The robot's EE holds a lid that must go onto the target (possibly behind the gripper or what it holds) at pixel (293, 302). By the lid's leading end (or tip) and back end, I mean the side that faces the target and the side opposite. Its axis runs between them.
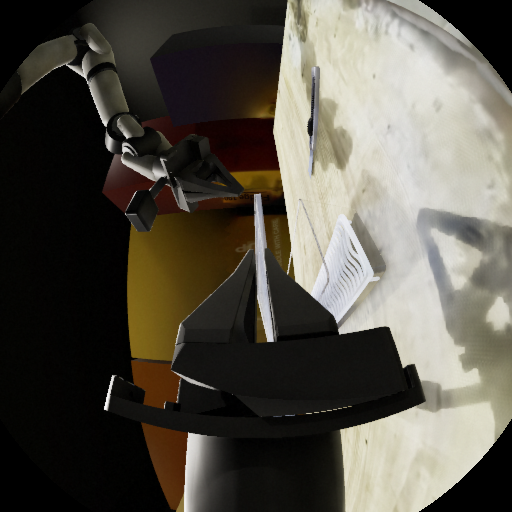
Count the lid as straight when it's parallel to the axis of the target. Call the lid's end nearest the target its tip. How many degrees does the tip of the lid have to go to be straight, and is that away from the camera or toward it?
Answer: 6.3°, away from the camera

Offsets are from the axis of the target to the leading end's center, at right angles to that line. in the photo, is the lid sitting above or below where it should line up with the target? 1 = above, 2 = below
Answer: 2

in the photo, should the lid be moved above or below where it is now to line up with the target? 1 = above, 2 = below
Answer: 1

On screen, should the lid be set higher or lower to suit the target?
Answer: higher
